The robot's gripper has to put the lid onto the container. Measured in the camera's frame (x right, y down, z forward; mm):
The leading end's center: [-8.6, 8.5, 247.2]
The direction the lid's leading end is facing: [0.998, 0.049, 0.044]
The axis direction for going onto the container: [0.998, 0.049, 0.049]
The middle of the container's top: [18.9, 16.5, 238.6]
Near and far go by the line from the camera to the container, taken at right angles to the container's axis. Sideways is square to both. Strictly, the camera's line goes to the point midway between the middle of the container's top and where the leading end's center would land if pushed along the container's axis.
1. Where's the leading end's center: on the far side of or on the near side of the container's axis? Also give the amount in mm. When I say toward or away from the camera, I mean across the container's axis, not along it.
9.6 mm to the far side
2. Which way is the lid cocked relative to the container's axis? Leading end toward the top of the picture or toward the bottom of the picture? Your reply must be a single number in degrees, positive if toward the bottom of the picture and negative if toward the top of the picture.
0.0
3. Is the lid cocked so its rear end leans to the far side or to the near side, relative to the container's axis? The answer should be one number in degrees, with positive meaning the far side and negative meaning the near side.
+0.3
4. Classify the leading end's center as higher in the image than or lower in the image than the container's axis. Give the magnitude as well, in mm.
7.1 mm higher
